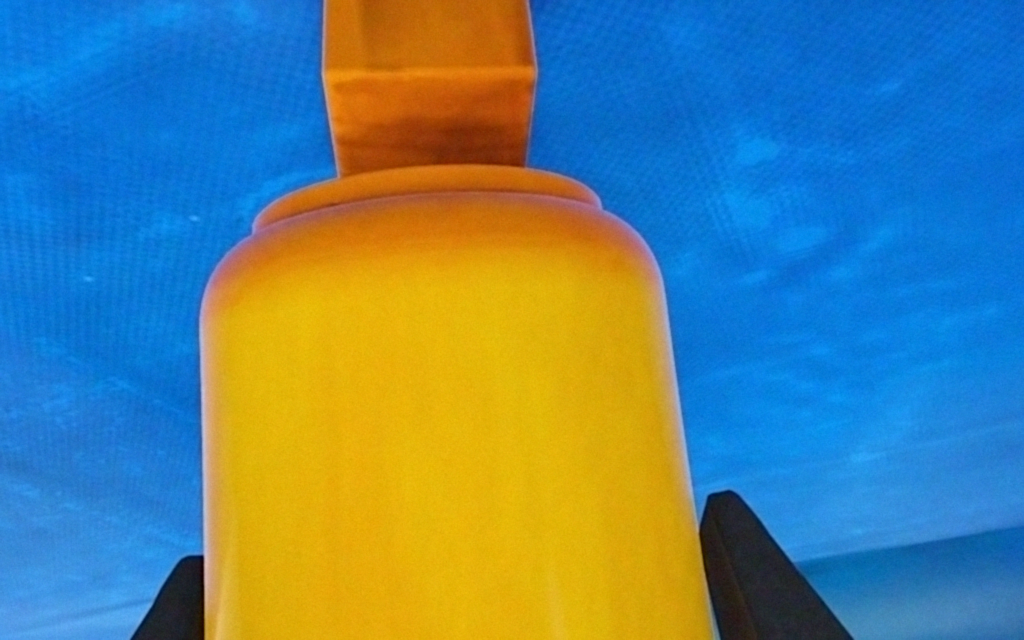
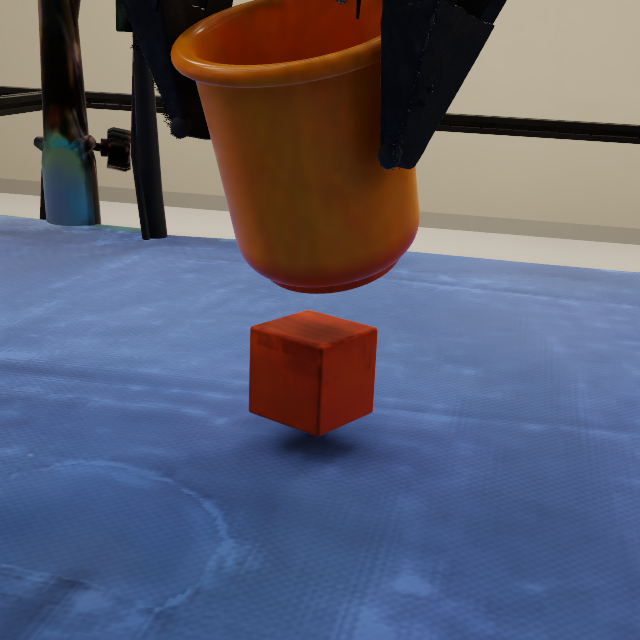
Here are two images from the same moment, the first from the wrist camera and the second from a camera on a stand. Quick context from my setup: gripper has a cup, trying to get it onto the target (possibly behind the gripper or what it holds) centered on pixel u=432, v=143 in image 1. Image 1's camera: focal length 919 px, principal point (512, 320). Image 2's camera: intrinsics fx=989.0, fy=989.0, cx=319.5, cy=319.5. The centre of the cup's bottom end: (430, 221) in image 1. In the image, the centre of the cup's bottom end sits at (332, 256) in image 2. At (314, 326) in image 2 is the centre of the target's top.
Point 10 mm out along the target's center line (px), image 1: (435, 205)
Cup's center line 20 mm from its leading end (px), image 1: (444, 400)
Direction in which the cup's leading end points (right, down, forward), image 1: [-0.09, -0.98, 0.16]
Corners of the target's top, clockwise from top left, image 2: (247, 325), (307, 308), (380, 327), (322, 347)
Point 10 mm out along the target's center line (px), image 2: (315, 290)
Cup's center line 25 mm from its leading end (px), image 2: (318, 173)
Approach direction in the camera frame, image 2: [-0.04, 0.96, 0.28]
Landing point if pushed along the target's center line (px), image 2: (329, 320)
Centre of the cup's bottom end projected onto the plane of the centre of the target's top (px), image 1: (424, 100)
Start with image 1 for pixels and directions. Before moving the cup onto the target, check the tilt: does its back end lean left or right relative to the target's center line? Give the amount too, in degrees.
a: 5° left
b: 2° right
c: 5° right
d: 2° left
b
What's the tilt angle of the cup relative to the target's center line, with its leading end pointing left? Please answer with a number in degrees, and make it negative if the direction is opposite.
+2
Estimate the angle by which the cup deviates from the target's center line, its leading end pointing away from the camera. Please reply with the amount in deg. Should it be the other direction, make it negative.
-20
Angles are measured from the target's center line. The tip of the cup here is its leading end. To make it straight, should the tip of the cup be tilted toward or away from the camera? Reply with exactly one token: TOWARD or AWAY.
AWAY
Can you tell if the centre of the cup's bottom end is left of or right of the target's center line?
Left
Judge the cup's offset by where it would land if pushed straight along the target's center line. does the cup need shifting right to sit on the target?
yes
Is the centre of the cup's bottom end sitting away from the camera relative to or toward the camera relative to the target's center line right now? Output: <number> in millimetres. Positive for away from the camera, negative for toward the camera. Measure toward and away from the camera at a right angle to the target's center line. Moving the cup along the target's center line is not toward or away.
-8
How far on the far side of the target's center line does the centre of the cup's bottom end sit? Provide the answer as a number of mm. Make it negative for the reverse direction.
-8
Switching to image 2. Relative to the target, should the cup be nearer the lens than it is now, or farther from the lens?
Nearer
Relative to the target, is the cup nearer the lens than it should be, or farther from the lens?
Farther
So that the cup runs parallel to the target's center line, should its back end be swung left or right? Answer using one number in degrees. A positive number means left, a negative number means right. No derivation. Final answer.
-11
